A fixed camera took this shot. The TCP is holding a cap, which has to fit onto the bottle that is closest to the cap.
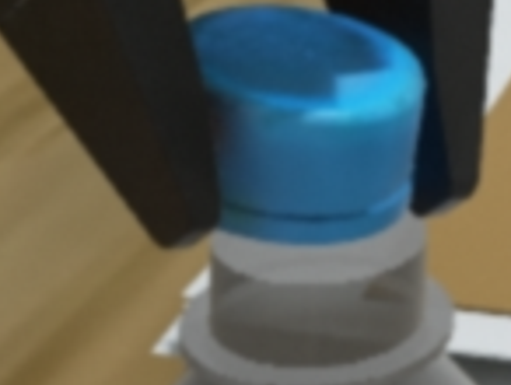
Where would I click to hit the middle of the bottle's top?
(318, 233)
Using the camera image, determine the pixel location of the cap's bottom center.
(278, 177)
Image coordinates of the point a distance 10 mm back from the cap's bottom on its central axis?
(289, 102)
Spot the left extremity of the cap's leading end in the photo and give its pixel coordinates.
(144, 163)
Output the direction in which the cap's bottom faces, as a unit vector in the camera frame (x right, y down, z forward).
[-0.14, 0.94, 0.32]
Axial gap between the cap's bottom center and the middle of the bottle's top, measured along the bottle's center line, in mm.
7 mm
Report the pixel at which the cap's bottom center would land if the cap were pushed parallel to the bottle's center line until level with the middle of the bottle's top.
(280, 229)
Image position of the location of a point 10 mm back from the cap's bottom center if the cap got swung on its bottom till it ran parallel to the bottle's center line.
(273, 99)
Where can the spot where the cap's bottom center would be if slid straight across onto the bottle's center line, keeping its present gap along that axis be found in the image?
(316, 181)
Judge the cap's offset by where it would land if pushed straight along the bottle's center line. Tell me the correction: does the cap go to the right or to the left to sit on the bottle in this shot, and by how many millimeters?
To the right, 5 millimeters
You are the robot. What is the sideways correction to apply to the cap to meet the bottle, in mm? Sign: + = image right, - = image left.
+5 mm
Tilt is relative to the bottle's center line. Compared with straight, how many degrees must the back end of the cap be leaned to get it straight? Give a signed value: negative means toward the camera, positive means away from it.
+3°
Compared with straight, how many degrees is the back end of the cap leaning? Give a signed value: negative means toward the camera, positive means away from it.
-3°
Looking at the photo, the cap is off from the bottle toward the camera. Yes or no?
No
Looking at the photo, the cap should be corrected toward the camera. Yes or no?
Yes
